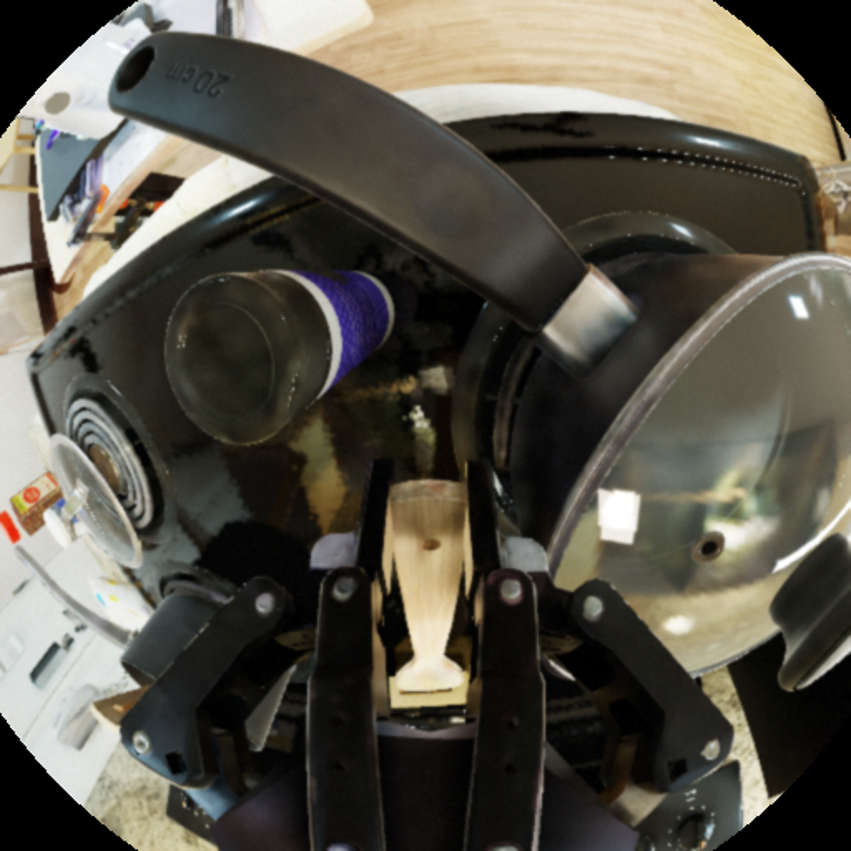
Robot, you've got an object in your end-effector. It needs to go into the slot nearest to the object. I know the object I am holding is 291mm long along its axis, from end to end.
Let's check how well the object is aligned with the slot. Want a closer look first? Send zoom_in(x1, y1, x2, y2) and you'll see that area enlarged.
zoom_in(330, 610, 500, 780)
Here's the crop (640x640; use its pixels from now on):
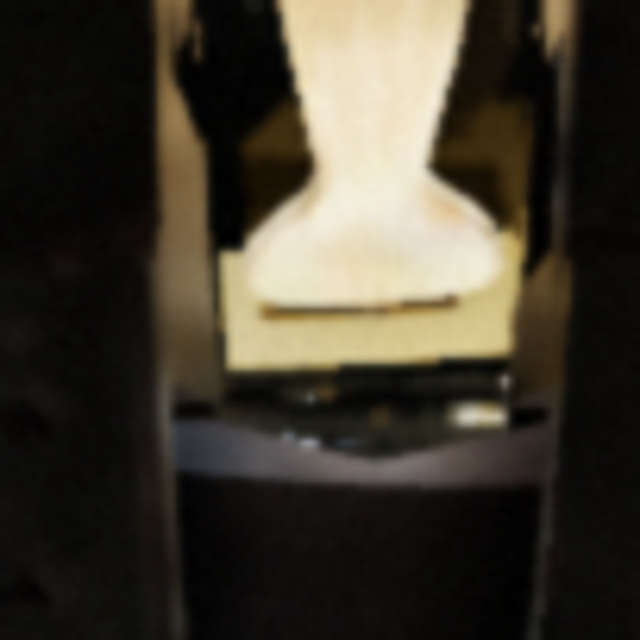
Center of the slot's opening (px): (356, 297)
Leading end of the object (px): (373, 296)
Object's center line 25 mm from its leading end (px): (373, 278)
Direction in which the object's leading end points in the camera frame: [0.01, 0.81, 0.59]
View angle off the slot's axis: 14°
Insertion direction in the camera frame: [0.23, 0.61, 0.76]
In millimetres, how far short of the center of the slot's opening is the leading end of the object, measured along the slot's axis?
Can't tell exactly when looking along the axis: about 0 to 35 mm. A look from the side would help.
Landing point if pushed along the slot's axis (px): (376, 296)
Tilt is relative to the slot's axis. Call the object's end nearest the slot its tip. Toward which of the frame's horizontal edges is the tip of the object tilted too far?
Toward the bottom edge
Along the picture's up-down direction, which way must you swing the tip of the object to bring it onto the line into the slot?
Upward
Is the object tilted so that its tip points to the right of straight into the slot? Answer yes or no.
no
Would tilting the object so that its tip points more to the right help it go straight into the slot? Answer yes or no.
yes
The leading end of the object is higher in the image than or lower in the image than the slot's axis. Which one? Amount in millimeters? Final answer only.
0.4 mm higher
